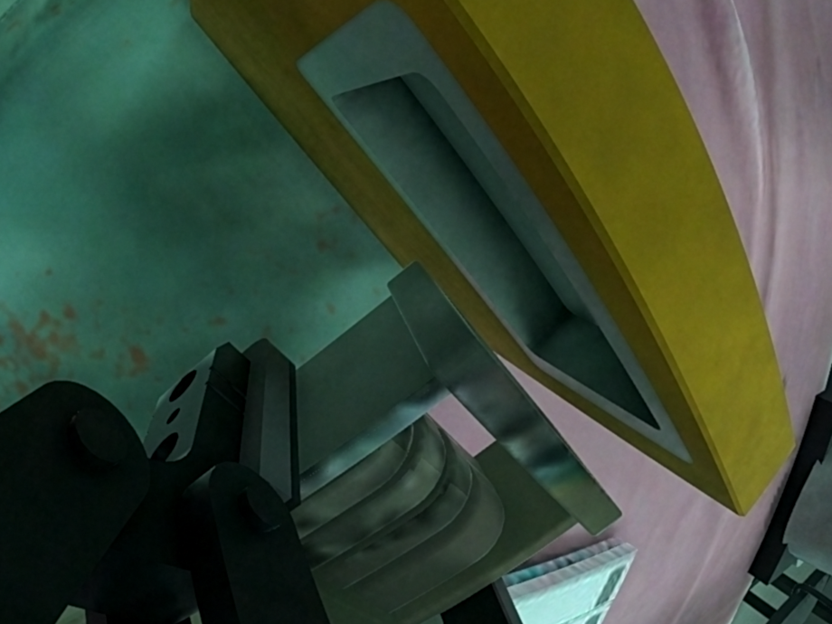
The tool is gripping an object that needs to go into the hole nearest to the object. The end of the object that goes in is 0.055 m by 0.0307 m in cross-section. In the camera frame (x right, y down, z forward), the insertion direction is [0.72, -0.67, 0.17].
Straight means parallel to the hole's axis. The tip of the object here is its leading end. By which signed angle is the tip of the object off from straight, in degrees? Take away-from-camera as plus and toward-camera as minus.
-8°
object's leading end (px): (527, 396)

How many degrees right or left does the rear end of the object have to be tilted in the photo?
7° right.
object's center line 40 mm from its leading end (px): (350, 523)
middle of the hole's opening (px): (499, 265)

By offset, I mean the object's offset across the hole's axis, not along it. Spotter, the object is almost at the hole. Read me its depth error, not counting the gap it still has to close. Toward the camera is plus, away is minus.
-24.8 mm

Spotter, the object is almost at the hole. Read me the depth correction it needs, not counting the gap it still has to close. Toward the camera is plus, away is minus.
+24.8 mm
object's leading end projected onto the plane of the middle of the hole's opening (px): (555, 366)

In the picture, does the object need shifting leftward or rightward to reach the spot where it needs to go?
It needs shifting leftward.

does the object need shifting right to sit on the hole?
no

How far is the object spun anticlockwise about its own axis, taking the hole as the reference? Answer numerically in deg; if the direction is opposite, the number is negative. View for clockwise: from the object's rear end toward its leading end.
1

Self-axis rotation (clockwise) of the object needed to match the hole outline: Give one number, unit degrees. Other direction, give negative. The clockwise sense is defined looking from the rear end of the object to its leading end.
1
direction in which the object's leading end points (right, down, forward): [0.78, -0.63, 0.00]
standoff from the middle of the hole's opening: 7.1 mm
